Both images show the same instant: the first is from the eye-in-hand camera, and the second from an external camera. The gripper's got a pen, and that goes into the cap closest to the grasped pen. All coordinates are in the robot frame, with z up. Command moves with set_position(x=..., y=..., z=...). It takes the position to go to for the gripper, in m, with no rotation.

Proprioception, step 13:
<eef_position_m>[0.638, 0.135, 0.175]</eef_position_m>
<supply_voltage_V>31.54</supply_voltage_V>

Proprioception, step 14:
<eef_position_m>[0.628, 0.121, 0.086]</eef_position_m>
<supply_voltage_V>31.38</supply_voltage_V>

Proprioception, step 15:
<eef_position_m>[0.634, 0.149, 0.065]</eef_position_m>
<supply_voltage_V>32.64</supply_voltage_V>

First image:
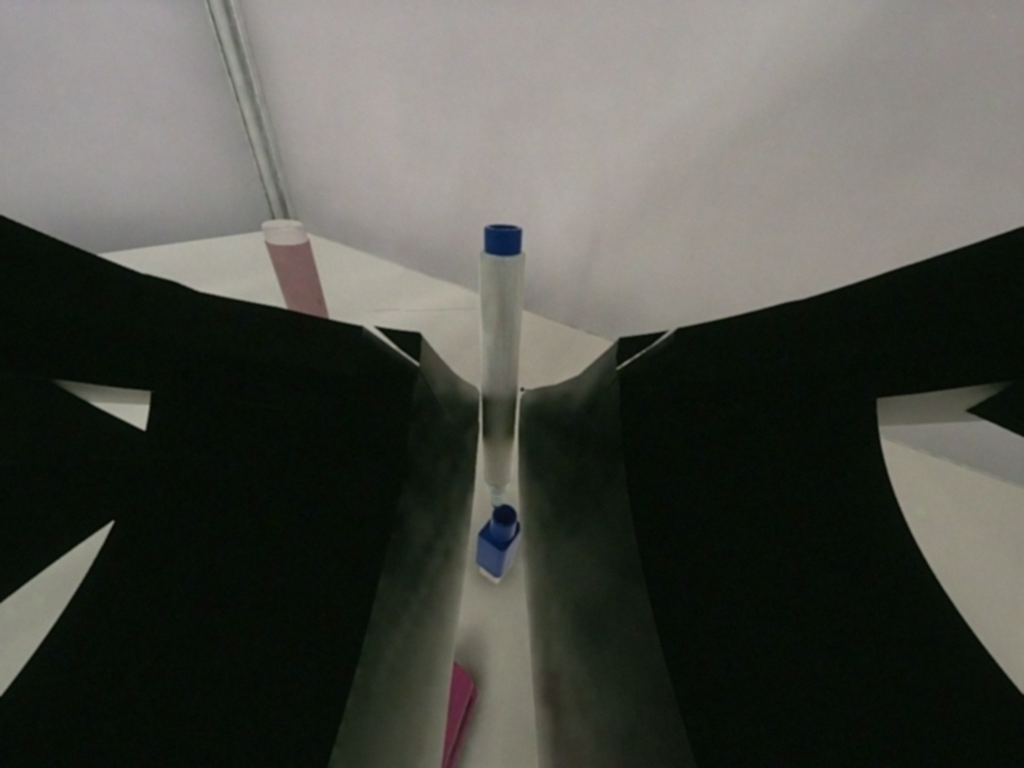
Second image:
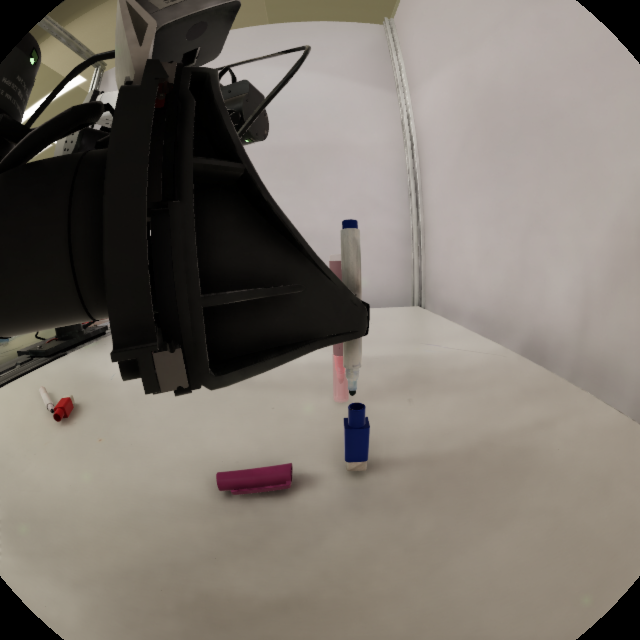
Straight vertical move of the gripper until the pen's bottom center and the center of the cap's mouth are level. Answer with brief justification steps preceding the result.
Now at [0.634, 0.149, 0.065]
Move by [0.000, 0.000, -0.005]
x: 0.634 + 0.000 = 0.634
y: 0.149 + 0.000 = 0.149
z: 0.065 - 0.005 = 0.060
=> set_position(x=0.634, y=0.149, z=0.060)

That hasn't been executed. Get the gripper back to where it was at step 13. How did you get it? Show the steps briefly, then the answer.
Now at [0.634, 0.149, 0.065]
Move by [0.004, -0.014, 0.110]
x: 0.634 + 0.004 = 0.638
y: 0.149 - 0.014 = 0.135
z: 0.065 + 0.110 = 0.175
=> set_position(x=0.638, y=0.135, z=0.175)

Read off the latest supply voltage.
32.64 V

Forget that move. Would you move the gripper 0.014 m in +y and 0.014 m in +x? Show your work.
Now at [0.634, 0.149, 0.065]
Move by [0.014, 0.014, 0.000]
x: 0.634 + 0.014 = 0.648
y: 0.149 + 0.014 = 0.163
z: 0.065 + 0.000 = 0.065
=> set_position(x=0.648, y=0.163, z=0.065)
